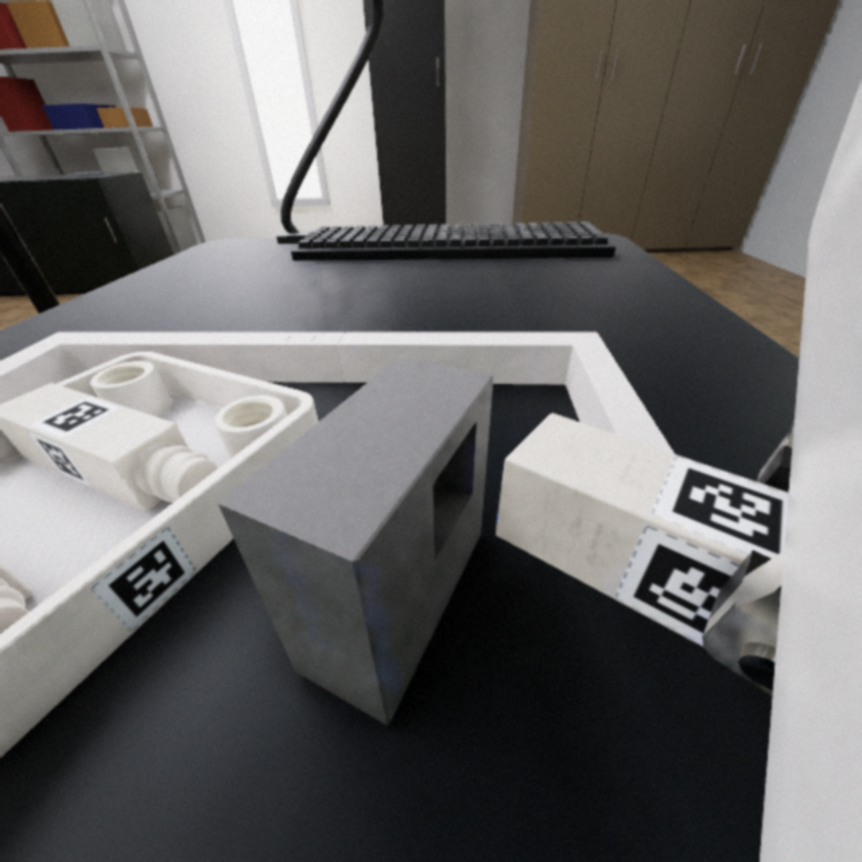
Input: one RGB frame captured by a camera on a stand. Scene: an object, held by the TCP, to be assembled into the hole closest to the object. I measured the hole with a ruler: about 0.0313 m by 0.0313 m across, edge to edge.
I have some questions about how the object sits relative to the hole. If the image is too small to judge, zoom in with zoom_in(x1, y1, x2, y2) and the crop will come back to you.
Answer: zoom_in(330, 270, 760, 700)
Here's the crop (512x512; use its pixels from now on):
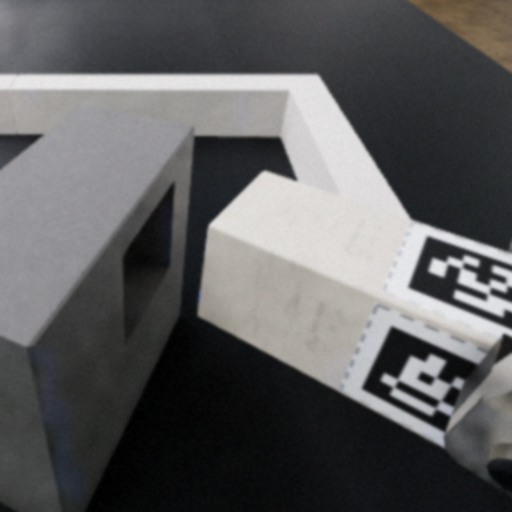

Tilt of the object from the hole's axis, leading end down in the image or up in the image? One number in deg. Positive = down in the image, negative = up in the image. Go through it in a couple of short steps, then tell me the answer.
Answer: Leading end at x=229, y=241
50 mm back along its center line: x=448, y=336
If it were straight, that would be at x=451, y=303
The difference has a component of 32.2 px down in the image
At about 4.66 px/mm, that's 32.2 / 4.66 = 6.9 mm
Its rear end leans asin(6.9 / 50) = 8° that way, so its leading end points up in the image
Answer: -8

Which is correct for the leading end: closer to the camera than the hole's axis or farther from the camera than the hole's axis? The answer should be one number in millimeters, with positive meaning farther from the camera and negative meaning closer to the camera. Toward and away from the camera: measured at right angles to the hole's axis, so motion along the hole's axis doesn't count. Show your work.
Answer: Leading end at x=229, y=241, hole at x=150, y=262
Gap along the axis ≈ 16.5 mm
Pushed straight in, it lands at x=170, y=224
Its miss has a component of 8.7 px farther from the camera
Scale that way ≈ 1.0 px/mm
Offset = 8.7 / 1.0 = 8.7 mm
Answer: 8.7

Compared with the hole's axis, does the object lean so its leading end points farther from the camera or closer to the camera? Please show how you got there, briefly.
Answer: If it were straight, the object would be seen about 83° from end-on
It's seen about 74° from end-on
Its rear end leans 83 - 74 = 9° closer to the camera, so its leading end points farther from the camera
Answer: Farther

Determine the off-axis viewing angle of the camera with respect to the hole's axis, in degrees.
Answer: 74°
